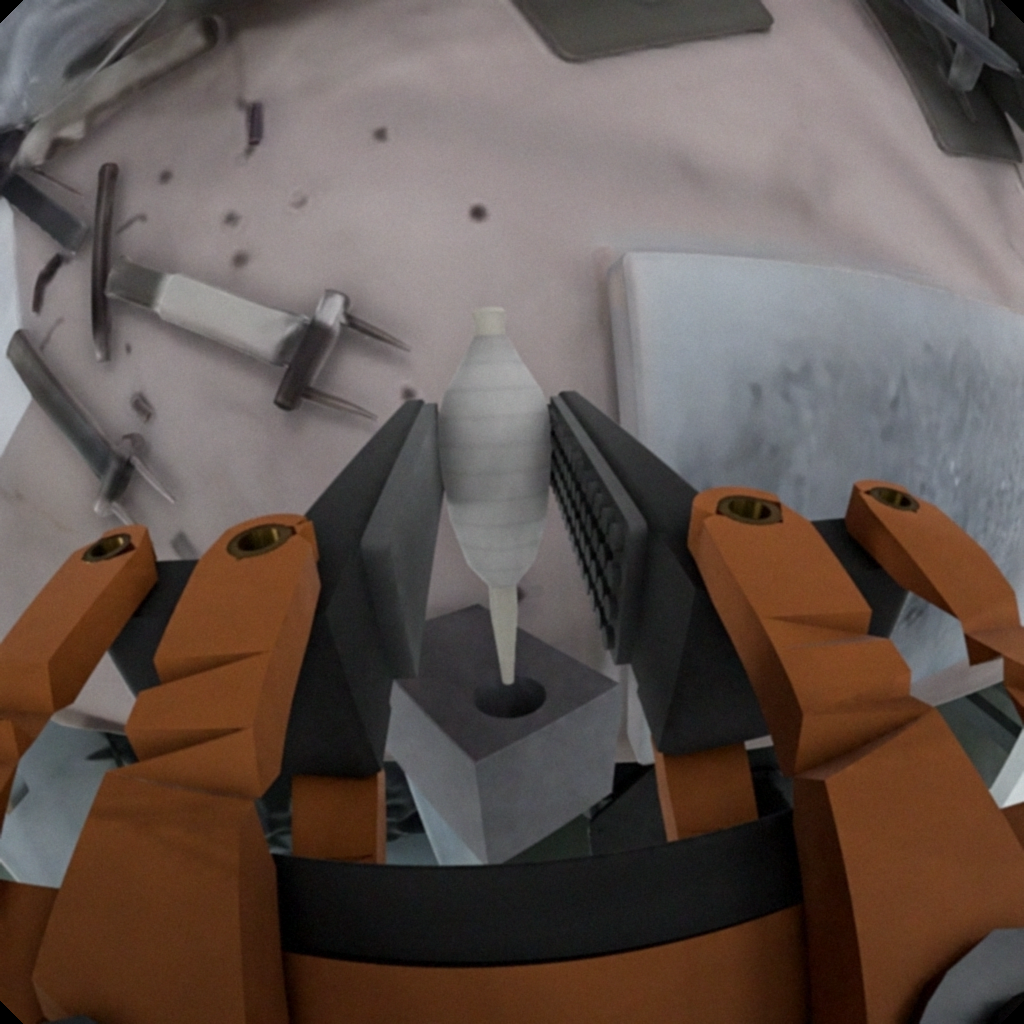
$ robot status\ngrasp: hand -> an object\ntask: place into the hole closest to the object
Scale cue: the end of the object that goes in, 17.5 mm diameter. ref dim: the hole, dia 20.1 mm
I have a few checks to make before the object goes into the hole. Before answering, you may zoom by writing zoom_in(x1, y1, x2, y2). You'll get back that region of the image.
zoom_in(270, 400, 670, 800)
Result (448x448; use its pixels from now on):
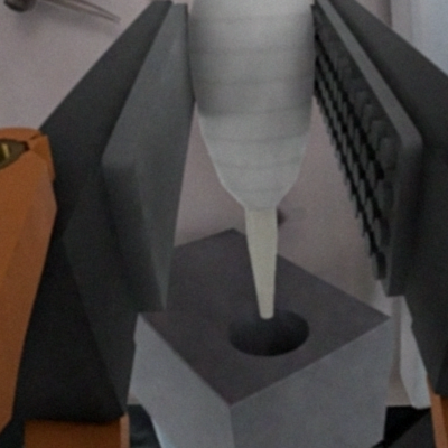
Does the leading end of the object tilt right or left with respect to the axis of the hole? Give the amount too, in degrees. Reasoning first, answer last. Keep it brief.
Leading end at [266, 315]
50 mm back along its center line: [255, 101]
If it were straight, that would be at [255, 102]
The difference has a component of 0.0 px right
At about 5.05 px/mm, that's 0.0 / 5.05 = 0.0 mm
Its back end leans asin(0.0 / 50) = 0° that way
Final answer: 0 degrees
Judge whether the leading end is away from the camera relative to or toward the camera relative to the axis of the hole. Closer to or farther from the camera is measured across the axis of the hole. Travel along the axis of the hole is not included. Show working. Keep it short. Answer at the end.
Leading end at [266, 315], hole at [268, 331]
Gap along the axis ≈ 6.8 mm
Pushed straight in, it lands at [268, 338]
Its miss has a component of 7.3 px toward the camera
Scale that way ≈ 2.44 px/mm
Offset = 7.3 / 2.44 = 3.0 mm
Final answer: toward
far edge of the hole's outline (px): [266, 308]
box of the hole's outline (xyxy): [226, 308, 309, 356]
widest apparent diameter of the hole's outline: 83 px
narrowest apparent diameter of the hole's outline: 48 px
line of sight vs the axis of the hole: 54 degrees
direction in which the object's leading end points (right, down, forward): [0.04, 0.97, 0.25]
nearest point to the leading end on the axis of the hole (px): [266, 308]
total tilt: 0 degrees
